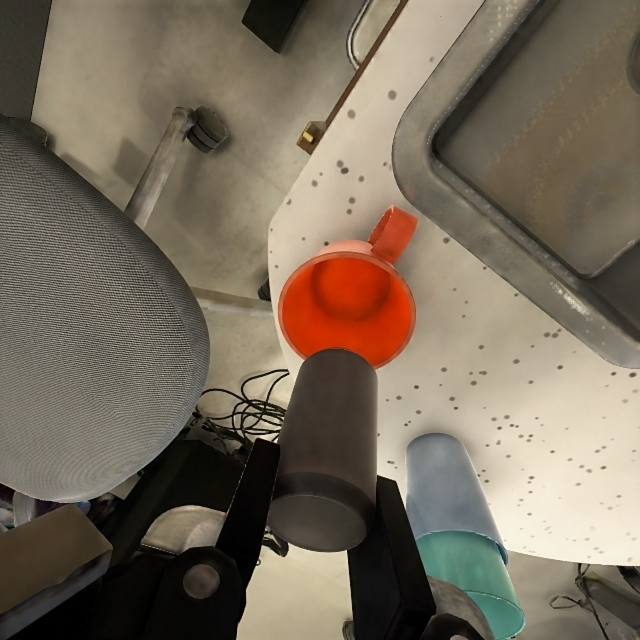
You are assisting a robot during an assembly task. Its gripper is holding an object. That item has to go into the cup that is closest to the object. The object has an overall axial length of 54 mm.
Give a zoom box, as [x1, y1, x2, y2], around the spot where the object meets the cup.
[180, 230, 560, 610]
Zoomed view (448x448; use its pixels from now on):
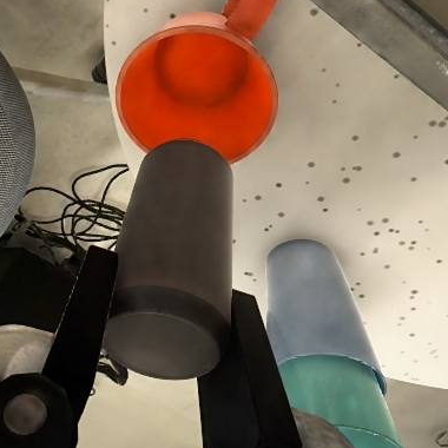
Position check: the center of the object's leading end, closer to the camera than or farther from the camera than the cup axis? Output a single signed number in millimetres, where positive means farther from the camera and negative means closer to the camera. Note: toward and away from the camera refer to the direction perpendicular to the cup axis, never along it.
+5.7
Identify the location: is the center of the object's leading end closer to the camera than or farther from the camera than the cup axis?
Farther
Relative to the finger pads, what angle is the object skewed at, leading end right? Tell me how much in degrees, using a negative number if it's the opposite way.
+1.1
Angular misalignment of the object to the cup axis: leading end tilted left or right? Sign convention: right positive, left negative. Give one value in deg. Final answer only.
+0.9
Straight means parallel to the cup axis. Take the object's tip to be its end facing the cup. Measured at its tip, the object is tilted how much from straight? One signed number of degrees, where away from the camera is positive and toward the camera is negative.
-2.5°
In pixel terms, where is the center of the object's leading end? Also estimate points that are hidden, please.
(187, 170)
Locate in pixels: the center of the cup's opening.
(194, 105)
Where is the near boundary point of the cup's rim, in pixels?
(204, 33)
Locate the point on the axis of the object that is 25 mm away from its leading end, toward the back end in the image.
(176, 234)
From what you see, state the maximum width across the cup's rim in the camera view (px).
151
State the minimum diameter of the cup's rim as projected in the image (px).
132
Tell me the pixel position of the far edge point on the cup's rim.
(186, 165)
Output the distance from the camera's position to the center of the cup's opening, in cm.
15.4 cm
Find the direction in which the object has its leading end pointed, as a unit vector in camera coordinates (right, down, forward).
[0.14, -0.51, 0.85]
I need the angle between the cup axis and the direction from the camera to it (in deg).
28.6
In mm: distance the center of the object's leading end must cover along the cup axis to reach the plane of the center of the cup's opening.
31.0 mm
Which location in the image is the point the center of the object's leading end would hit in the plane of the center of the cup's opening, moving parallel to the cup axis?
(194, 118)
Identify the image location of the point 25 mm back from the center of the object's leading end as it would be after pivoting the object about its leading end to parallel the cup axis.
(178, 231)
